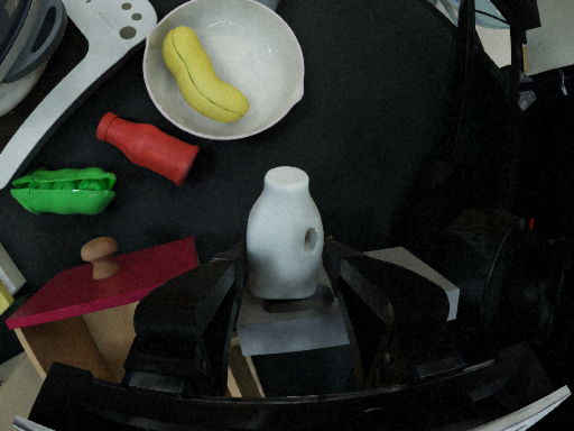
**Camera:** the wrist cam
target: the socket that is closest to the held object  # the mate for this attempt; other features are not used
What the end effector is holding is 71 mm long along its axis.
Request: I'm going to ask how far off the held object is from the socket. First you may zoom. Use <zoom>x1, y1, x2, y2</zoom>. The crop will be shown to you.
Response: <zoom>180, 160, 410, 390</zoom>
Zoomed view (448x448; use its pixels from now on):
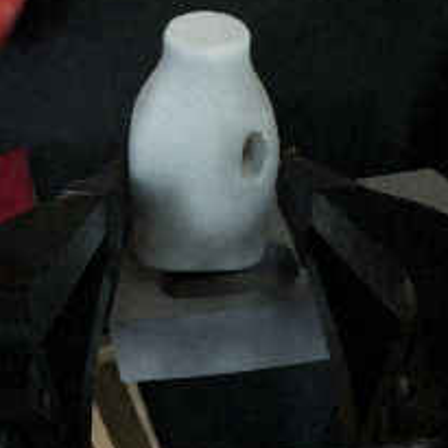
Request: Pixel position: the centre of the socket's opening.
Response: [228, 268]
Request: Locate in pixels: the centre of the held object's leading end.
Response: [200, 234]
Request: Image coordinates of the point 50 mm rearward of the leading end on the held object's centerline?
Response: [204, 103]
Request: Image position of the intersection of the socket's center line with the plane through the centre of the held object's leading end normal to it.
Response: [224, 232]
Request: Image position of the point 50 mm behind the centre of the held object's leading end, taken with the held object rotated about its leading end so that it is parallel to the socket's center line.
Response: [179, 74]
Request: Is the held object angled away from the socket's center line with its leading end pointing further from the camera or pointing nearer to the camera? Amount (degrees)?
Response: Further, 26°
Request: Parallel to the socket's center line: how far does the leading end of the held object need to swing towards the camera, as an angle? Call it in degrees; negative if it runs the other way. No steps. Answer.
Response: 26
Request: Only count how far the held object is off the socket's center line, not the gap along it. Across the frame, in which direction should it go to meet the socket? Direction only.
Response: right
